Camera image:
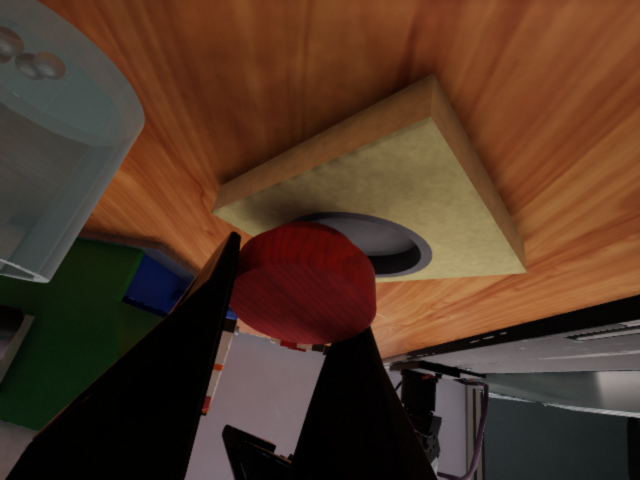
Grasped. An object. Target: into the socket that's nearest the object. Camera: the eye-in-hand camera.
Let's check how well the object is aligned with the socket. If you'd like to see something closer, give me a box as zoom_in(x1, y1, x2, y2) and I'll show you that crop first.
zoom_in(180, 90, 520, 430)
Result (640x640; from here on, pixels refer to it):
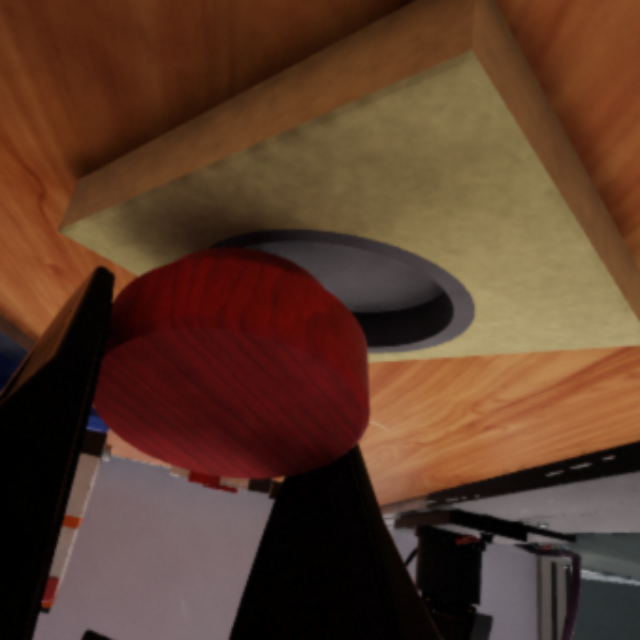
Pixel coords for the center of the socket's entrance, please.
(328, 303)
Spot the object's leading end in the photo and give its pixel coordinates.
(242, 316)
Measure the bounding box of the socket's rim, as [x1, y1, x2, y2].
[212, 241, 453, 347]
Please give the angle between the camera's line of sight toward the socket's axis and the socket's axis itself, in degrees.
66.2°
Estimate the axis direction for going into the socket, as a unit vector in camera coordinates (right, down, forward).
[0.20, -0.89, 0.42]
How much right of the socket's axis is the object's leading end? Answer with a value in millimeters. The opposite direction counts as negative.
-20.8
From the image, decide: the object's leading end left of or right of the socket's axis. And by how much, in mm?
left, 20.8 mm
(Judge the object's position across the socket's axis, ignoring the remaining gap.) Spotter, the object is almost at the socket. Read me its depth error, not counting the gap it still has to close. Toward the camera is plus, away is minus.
+7.7 mm
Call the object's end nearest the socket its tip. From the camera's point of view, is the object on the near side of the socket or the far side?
The near side.
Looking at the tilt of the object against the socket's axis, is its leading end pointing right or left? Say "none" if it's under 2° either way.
left
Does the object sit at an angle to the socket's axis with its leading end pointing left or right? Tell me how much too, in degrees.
left, 4.3°
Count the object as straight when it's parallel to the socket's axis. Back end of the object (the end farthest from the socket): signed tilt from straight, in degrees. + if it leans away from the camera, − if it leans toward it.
-19.7°
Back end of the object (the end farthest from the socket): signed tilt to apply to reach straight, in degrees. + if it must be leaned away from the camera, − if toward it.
19.7°
